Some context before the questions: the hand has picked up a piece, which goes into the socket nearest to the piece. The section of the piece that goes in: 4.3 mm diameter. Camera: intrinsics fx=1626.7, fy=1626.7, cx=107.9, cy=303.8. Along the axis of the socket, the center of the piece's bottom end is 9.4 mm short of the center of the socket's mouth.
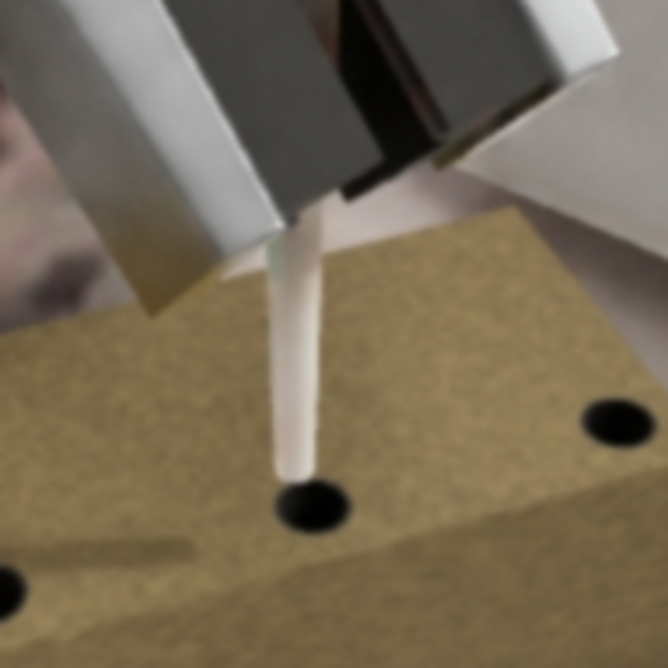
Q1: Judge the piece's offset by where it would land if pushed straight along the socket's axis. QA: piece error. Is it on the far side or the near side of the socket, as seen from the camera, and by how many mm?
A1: Near side, 4.4 mm

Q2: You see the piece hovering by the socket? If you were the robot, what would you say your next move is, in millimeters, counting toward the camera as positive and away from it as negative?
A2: -4.4 mm

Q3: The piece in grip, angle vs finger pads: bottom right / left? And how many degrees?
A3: 6° left

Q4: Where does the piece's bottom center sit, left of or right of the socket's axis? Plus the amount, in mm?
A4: 1.5 mm left

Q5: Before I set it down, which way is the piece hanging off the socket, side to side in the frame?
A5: Left

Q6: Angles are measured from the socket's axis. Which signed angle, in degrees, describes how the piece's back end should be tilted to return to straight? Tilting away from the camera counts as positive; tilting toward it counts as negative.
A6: +2°

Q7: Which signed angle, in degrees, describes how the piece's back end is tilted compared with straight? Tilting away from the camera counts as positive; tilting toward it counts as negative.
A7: -2°

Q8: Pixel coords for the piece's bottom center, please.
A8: (294, 468)

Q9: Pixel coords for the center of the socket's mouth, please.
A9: (313, 506)

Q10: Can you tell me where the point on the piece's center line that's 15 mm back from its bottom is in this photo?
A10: (291, 338)

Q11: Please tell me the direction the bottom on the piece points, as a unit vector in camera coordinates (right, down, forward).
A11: [0.09, 0.74, 0.66]

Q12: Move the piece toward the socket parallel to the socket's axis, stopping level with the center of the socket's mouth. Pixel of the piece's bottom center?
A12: (297, 544)

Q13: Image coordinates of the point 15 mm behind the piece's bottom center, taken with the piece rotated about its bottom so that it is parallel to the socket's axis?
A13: (290, 333)

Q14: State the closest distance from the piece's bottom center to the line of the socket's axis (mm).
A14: 4.7
